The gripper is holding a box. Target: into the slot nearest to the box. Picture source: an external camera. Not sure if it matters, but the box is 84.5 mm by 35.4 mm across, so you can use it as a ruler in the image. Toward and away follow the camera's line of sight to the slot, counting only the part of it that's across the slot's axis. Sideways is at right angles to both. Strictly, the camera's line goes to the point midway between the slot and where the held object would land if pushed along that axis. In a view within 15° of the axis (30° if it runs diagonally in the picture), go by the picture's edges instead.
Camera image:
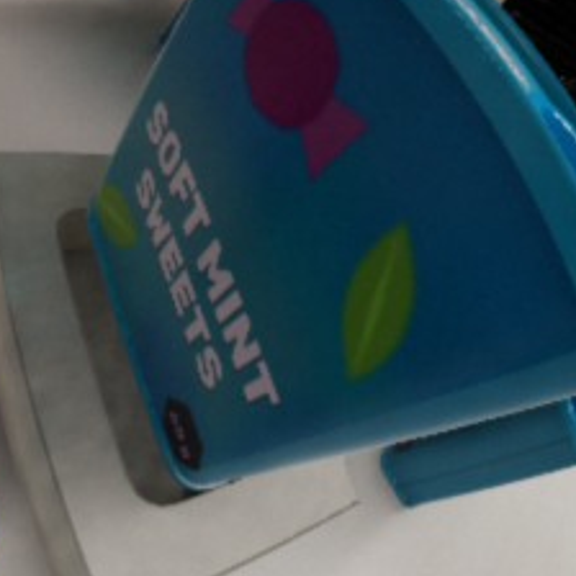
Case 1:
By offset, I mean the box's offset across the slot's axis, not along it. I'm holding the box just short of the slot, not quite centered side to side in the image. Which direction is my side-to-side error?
Rightward.
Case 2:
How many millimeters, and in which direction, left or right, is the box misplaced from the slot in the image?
3.5 mm, right
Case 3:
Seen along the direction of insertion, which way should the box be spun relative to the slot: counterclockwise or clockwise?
It should be spun clockwise.
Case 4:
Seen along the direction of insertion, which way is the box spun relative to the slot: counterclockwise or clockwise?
It's spun counterclockwise.
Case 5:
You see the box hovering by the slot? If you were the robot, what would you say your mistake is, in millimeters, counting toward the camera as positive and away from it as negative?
-3.0 mm
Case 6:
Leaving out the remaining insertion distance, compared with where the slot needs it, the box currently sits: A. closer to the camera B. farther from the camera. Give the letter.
B
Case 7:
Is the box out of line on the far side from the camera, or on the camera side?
On the far side from the camera, 3.0 mm.
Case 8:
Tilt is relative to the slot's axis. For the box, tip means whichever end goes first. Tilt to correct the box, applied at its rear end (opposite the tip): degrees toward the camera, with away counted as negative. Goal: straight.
-8°
